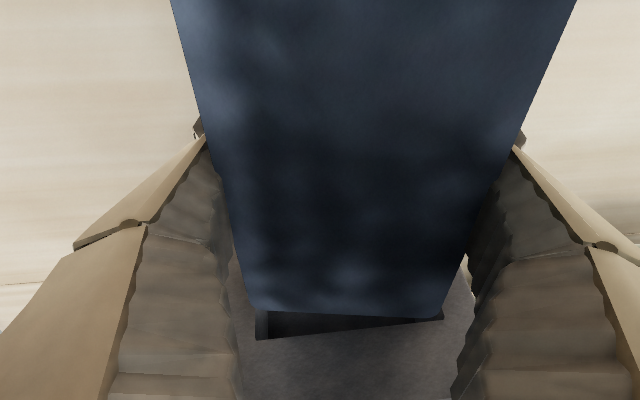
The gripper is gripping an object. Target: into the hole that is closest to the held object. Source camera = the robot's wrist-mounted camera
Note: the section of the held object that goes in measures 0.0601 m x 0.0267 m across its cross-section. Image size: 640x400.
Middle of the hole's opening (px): x=345, y=291
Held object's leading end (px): x=343, y=280
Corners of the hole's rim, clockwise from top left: x=255, y=265, x=421, y=248, x=445, y=319, x=254, y=340
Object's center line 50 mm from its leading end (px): x=352, y=160
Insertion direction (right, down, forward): [0.02, 0.69, 0.73]
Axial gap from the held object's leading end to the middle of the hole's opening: 5.5 mm
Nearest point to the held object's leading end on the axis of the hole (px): x=345, y=282
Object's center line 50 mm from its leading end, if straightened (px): x=348, y=170
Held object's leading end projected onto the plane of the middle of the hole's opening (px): x=343, y=289
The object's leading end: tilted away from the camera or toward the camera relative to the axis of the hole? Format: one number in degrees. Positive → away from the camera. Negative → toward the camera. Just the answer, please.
-4
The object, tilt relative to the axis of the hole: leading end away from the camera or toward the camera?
Toward
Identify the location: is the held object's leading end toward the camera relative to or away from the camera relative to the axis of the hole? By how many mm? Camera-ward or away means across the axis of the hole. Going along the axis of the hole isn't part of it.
Away, 0.6 mm
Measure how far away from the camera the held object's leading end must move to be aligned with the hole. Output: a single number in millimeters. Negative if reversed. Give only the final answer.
-0.6
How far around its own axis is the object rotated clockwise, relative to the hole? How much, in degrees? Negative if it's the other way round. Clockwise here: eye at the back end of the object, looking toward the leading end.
9
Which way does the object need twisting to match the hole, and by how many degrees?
Counterclockwise, 9°
